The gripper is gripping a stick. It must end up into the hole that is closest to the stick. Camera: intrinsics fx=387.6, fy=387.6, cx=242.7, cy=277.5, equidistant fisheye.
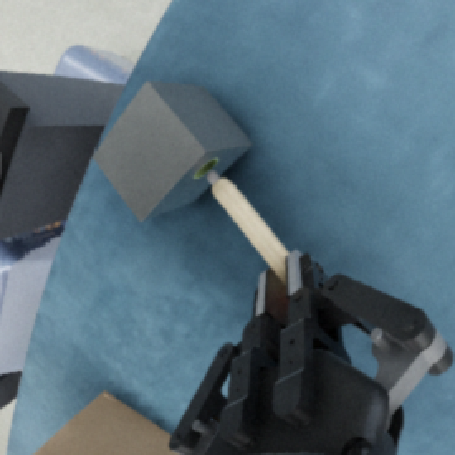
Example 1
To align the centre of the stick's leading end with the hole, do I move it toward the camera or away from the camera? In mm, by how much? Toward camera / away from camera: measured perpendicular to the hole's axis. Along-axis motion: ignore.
Can't tell exactly from this view: probably between 8.0 mm toward and 8.0 mm away. A closer look or another angle would help.
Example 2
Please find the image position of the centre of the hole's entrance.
(206, 168)
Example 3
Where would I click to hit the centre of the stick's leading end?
(209, 172)
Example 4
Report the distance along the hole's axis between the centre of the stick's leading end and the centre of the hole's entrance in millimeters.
2.7 mm
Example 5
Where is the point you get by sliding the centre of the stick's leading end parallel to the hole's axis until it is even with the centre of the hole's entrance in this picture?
(206, 169)
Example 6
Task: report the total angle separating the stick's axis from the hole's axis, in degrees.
3
